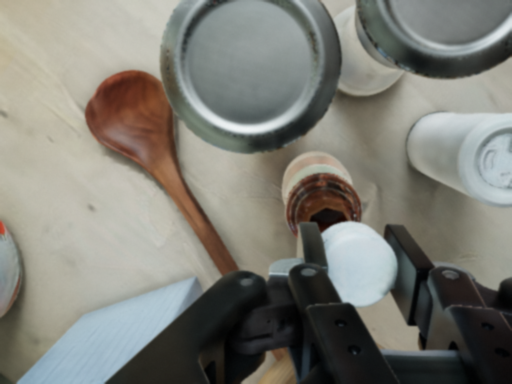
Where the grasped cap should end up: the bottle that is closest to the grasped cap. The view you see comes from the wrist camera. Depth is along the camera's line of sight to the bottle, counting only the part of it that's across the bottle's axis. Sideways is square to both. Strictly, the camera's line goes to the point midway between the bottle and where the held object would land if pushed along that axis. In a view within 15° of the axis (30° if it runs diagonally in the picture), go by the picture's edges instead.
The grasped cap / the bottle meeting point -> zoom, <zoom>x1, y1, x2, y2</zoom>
<zoom>260, 200, 400, 340</zoom>
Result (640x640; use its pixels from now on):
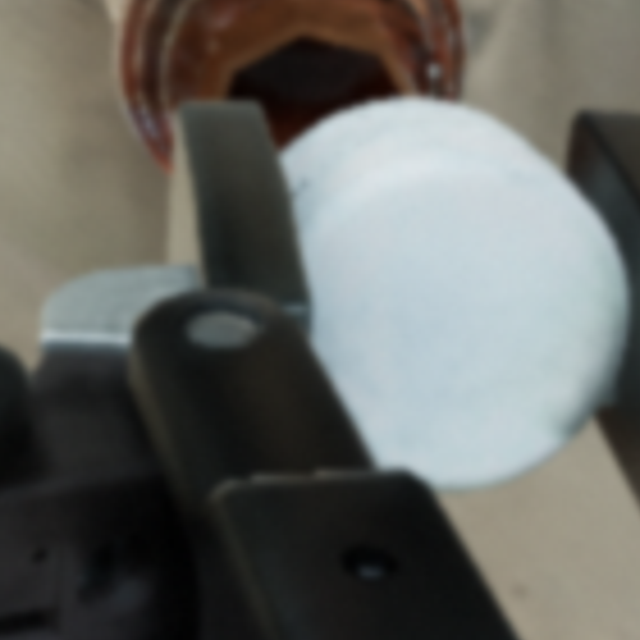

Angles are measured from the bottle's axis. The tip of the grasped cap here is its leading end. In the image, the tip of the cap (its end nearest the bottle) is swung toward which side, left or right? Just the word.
left

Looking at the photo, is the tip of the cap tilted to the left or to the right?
To the left.

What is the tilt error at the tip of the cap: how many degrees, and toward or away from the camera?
2° away from the camera

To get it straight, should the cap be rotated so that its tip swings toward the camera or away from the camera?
Toward the camera

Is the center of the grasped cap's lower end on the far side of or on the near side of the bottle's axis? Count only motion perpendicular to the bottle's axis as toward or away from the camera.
far side
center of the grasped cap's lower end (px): [404, 262]
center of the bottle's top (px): [314, 133]
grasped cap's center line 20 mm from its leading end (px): [456, 333]
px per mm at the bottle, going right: 9.5
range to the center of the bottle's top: 21.3 cm
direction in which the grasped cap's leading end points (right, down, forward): [0.01, -0.12, 0.99]
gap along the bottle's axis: 0.0359 m
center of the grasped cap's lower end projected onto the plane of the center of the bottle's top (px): [360, 148]
